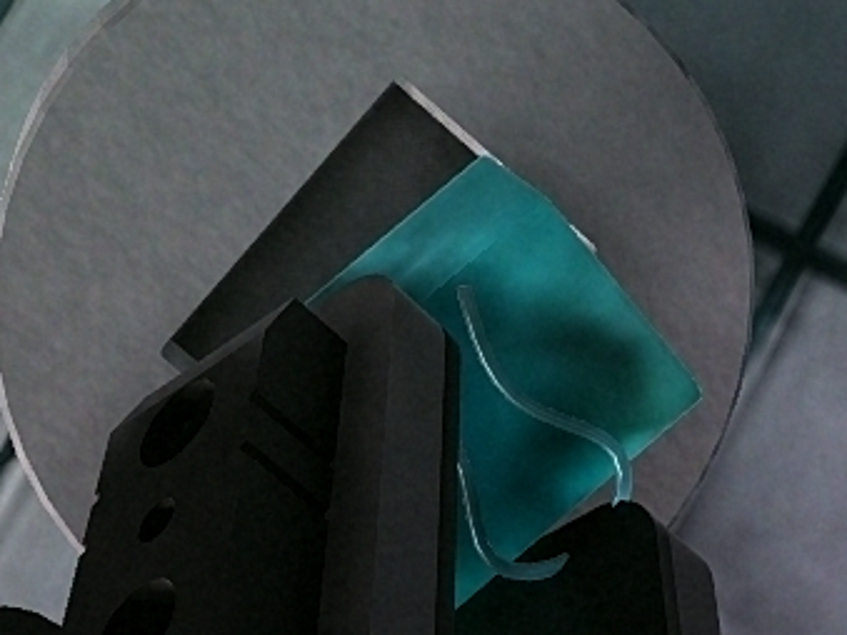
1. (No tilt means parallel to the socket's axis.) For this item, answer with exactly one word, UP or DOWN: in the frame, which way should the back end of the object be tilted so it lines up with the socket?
UP

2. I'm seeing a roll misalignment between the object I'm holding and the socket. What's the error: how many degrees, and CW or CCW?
10° CW

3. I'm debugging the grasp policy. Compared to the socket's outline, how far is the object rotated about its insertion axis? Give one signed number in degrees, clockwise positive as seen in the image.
10°

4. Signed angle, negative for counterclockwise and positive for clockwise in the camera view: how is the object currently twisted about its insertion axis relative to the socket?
10°

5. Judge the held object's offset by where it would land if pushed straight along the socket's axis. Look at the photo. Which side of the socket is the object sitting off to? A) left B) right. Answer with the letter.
B

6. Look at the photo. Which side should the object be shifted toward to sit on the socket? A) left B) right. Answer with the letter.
A

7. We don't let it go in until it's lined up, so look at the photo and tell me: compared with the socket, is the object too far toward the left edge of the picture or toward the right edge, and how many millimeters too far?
Toward the right edge, 1 mm

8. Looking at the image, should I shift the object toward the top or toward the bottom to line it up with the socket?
Shift it toward the top of the image.

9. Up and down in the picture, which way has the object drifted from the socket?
Down

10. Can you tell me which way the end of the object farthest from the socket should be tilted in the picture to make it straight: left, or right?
Left

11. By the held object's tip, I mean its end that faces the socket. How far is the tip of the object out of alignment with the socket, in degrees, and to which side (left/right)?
7 degrees, left
